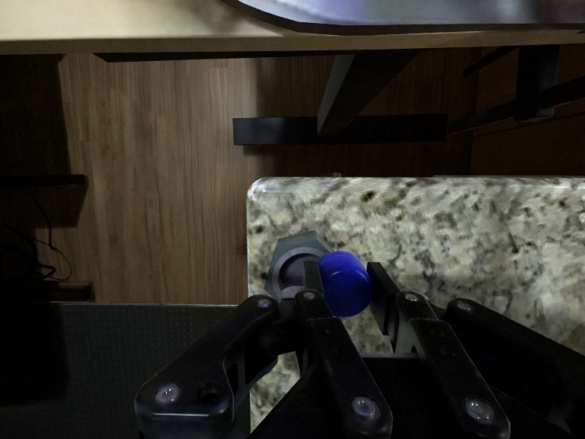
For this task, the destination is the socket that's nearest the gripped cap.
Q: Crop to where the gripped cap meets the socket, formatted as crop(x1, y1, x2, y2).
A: crop(220, 150, 430, 360)
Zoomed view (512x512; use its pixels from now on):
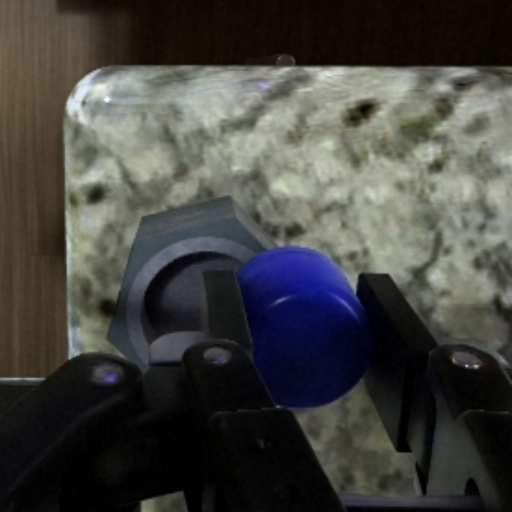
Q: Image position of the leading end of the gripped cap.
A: (287, 305)
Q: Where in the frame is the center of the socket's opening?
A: (206, 315)
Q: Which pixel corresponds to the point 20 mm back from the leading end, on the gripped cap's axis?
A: (303, 348)
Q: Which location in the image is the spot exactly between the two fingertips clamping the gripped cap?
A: (290, 308)
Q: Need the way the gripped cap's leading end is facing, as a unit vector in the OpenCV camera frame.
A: [-0.02, -0.26, 0.97]
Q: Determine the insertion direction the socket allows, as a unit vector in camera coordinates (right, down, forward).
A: [0.02, -0.15, 0.99]
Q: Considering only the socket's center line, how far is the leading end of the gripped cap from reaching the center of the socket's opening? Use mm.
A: 3.6 mm
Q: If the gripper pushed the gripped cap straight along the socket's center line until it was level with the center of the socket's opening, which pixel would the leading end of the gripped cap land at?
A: (285, 300)
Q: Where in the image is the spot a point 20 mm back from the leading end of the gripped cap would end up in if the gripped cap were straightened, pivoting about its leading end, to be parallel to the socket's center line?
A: (300, 337)
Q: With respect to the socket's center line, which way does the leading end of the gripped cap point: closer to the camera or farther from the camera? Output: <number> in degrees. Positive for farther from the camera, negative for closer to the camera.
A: -7
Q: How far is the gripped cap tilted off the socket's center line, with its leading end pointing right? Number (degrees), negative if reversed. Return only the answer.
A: 0
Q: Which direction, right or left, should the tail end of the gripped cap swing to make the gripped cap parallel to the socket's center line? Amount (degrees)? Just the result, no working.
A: 0°
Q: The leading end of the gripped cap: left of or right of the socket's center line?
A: Right
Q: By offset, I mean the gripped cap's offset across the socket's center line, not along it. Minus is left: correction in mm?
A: -19.6 mm
